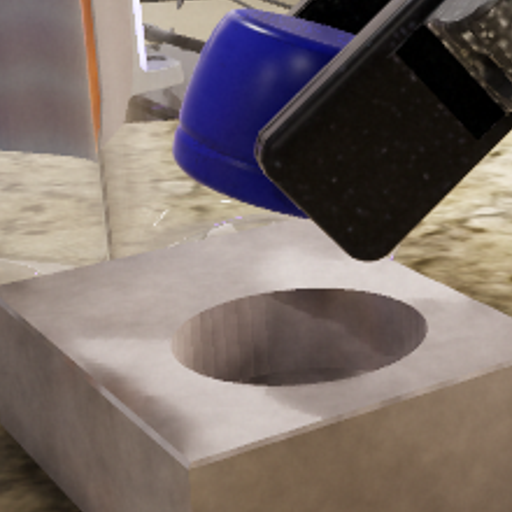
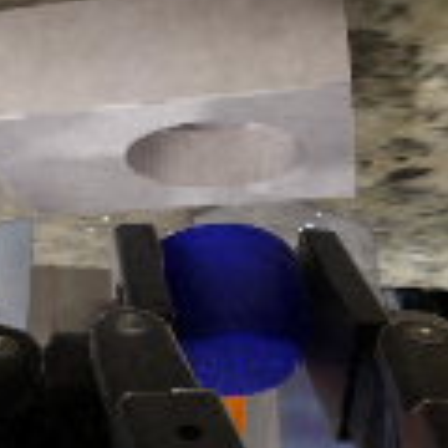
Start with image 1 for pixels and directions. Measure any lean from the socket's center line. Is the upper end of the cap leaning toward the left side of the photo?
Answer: No
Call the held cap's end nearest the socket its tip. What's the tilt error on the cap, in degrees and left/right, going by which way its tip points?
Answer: 18.2° left
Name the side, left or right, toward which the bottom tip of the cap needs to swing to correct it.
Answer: right
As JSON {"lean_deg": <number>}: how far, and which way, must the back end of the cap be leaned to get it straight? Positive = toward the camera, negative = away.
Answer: {"lean_deg": 2.6}
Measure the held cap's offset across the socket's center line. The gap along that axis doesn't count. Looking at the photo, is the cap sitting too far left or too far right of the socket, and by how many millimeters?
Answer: Too far left, 2 mm
